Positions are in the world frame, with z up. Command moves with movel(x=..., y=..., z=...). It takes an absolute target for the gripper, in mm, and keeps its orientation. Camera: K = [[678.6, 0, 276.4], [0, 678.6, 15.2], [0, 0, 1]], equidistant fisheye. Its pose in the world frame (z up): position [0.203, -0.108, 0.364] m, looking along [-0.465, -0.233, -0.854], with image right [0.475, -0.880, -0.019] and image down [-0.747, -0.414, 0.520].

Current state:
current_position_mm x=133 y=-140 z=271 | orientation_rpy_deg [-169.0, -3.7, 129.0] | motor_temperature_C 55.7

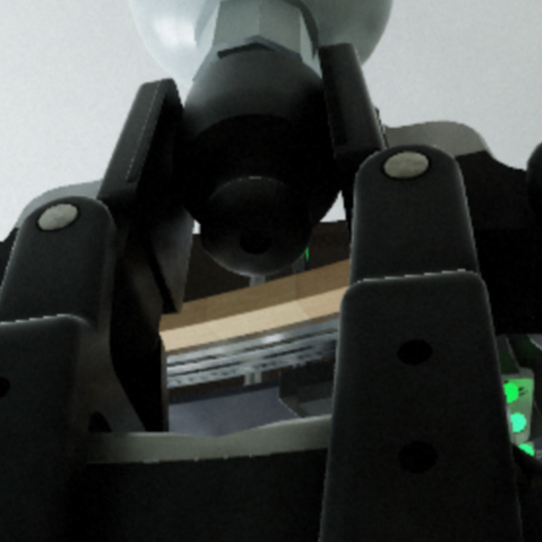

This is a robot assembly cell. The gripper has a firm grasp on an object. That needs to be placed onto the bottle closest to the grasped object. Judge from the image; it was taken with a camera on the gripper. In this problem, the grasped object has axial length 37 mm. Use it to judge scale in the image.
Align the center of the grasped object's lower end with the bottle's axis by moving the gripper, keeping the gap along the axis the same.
movel(x=135, y=-137, z=271)

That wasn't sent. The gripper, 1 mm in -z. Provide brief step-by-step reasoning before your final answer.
Now at x=133 y=-140 z=271
Move by x=0 y=0 z=-1
x: 133 + 0 = 133
y: -140 + 0 = -140
z: 271 - 1 = 270
Answer: movel(x=133, y=-140, z=270)
